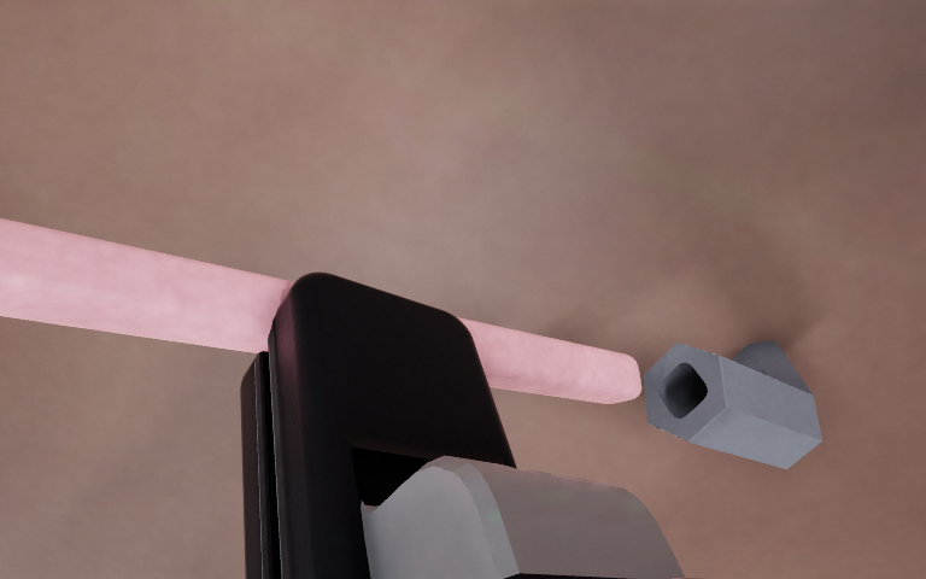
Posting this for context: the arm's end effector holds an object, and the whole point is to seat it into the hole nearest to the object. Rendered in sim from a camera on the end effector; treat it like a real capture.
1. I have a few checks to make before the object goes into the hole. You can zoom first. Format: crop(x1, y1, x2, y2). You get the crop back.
crop(490, 270, 730, 510)
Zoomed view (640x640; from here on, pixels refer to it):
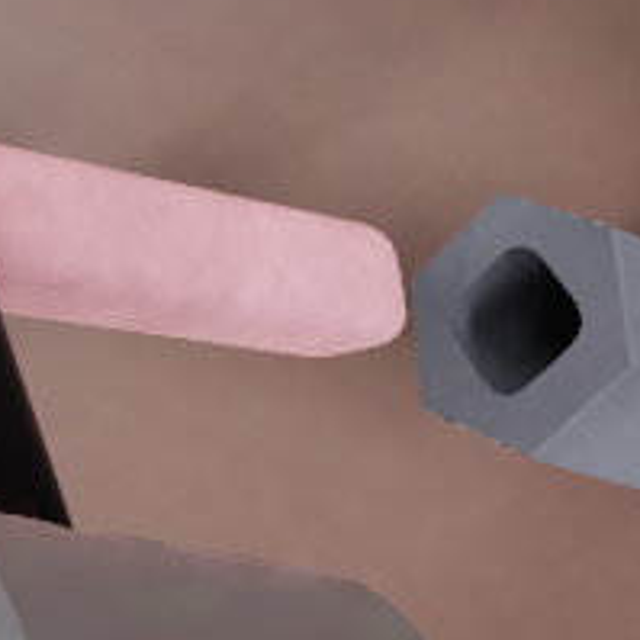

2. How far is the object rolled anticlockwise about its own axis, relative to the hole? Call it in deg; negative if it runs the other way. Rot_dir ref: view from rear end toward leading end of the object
-29

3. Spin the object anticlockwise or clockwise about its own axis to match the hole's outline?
anticlockwise

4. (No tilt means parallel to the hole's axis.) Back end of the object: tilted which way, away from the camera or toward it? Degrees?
Toward the camera, 5°

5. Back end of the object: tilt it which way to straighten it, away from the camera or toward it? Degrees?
Away from the camera, 5°

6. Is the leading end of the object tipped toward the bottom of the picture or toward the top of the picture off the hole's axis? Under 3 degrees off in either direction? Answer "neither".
up

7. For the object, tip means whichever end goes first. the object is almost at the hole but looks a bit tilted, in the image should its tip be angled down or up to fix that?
its tip should be angled down.

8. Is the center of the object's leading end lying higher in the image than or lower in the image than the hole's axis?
lower

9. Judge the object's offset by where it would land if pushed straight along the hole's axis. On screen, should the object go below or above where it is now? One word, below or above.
above

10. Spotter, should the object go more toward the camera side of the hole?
Yes

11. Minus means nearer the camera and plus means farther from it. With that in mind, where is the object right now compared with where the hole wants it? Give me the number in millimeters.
+2.9 mm

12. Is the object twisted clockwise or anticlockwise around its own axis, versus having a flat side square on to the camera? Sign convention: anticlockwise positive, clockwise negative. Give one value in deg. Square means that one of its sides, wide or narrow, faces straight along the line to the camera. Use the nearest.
21

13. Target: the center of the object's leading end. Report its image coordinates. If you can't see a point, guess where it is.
(366, 296)

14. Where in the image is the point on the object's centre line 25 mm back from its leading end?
(89, 246)

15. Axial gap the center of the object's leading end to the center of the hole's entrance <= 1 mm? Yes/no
no

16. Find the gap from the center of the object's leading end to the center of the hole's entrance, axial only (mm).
10.7 mm

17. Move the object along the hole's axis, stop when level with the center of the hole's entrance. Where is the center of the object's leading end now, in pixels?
(469, 330)

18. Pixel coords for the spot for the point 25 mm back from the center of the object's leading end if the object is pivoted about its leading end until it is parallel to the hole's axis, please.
(74, 197)
